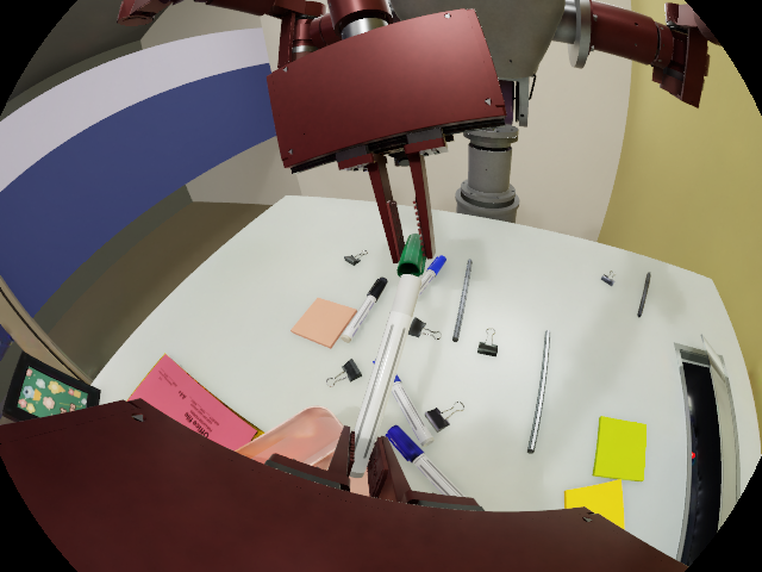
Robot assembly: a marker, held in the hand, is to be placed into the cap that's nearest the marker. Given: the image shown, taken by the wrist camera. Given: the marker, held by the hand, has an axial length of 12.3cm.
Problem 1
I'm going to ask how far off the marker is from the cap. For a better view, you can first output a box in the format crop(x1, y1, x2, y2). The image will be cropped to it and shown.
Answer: crop(350, 220, 480, 350)
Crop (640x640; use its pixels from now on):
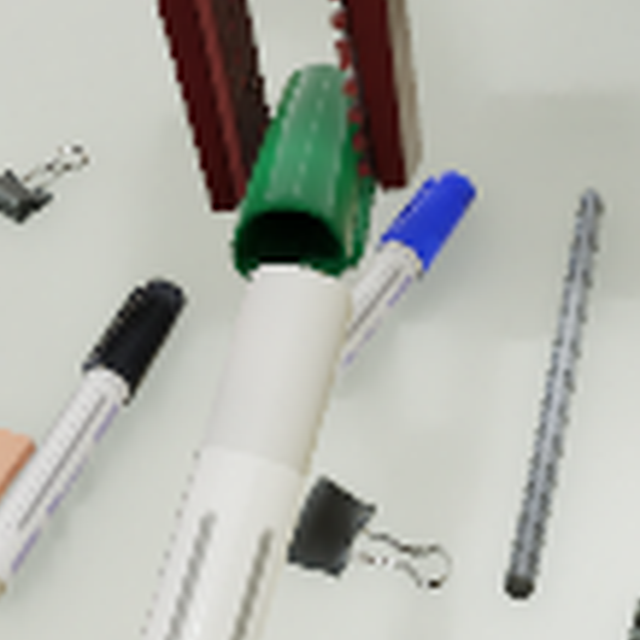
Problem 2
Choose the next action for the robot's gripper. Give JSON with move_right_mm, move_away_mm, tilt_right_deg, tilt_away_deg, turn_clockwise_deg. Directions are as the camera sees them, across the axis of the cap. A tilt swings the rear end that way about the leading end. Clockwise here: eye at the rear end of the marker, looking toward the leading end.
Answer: {"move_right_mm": -2.8, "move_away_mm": 6.1, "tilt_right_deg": 3, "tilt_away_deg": -34, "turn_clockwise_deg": 0}
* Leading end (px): (304,284)
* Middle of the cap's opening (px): (288,253)
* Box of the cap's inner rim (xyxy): [236, 208, 341, 296]
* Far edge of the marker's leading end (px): (301,301)
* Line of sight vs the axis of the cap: 36 degrees
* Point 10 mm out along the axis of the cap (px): (278,297)
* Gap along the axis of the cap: 14 mm
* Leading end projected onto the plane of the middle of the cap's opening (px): (317,221)
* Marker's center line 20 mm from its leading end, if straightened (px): (281,387)
